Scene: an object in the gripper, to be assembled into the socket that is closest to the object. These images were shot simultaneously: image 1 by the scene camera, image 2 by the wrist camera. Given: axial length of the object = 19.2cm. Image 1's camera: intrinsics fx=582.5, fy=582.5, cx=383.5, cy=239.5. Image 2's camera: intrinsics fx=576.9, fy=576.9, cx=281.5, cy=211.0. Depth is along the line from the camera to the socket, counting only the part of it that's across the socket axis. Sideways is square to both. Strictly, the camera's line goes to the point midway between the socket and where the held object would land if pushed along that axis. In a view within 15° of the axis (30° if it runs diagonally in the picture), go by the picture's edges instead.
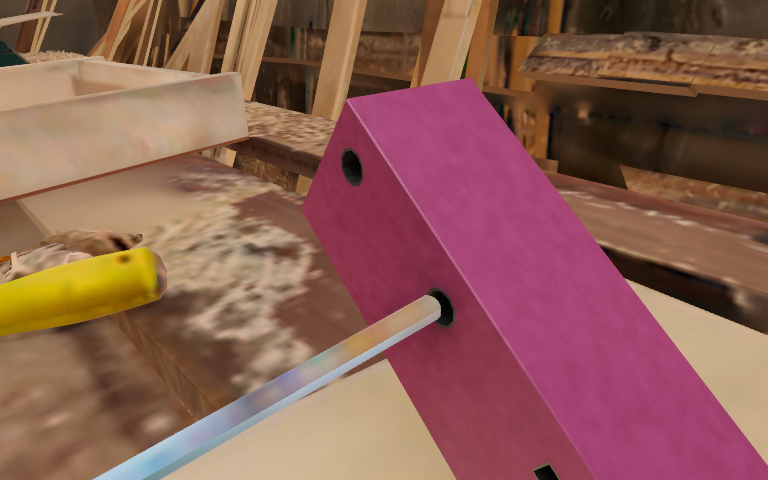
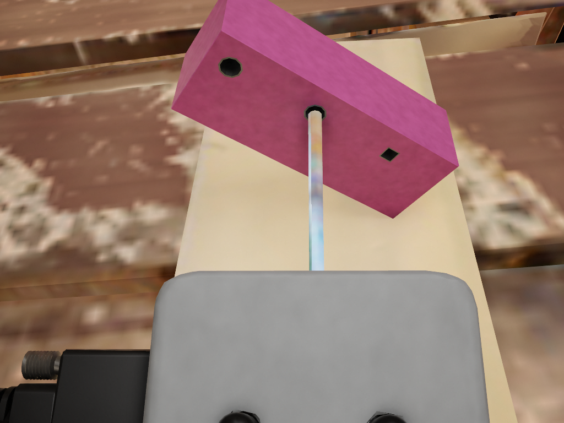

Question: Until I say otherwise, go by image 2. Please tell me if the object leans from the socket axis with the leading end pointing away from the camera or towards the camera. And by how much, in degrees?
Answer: Towards, 6°

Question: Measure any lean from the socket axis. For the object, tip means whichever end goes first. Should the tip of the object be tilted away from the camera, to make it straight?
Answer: Yes

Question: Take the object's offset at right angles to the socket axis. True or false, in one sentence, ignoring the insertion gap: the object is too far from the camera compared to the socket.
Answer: False, it is not too far from the camera.

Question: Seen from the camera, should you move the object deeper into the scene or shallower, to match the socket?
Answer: Deeper
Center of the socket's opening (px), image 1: (440, 308)
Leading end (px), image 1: (436, 304)
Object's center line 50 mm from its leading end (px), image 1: (255, 407)
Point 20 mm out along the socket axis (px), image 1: (376, 337)
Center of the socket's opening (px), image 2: (315, 113)
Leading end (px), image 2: (314, 112)
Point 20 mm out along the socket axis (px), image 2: (315, 142)
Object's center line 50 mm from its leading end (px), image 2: (315, 197)
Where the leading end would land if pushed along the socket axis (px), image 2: (314, 111)
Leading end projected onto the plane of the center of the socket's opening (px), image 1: (440, 302)
